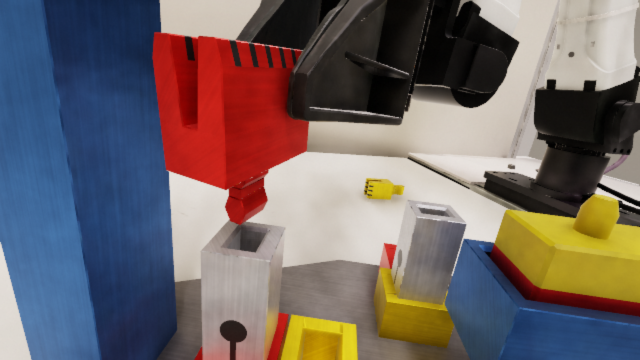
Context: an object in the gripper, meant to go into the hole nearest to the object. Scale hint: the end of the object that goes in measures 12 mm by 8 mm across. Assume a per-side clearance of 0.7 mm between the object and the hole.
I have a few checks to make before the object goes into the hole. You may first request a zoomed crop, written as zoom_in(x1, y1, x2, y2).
zoom_in(150, 80, 380, 310)
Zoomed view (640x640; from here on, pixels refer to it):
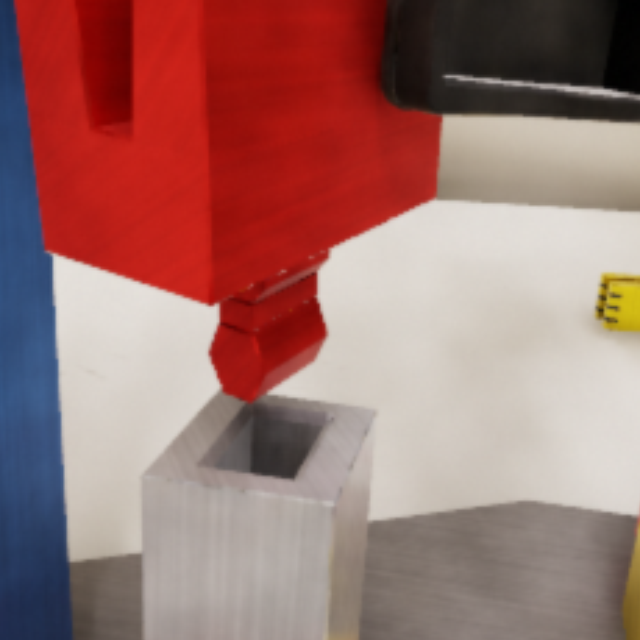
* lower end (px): (270, 377)
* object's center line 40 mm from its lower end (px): (269, 26)
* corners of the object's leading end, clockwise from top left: (217, 392), (284, 351), (319, 363), (255, 407)
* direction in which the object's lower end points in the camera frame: [-0.09, 0.92, 0.39]
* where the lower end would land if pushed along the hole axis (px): (268, 425)

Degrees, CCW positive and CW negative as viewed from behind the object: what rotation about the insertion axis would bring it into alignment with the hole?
20.0°

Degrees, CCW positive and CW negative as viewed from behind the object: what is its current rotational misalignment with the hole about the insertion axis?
-20.0°

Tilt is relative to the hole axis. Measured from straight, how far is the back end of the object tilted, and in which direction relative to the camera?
4.5°, toward the camera

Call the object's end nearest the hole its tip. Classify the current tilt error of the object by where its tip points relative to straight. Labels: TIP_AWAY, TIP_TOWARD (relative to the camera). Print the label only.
TIP_AWAY

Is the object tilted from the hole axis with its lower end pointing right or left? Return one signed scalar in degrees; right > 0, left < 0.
1.9

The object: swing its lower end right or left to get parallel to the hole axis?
left

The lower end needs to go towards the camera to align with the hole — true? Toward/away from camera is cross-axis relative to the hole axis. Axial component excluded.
yes

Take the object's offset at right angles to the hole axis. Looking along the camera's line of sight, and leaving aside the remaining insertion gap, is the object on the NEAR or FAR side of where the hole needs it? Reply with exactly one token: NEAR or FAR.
FAR
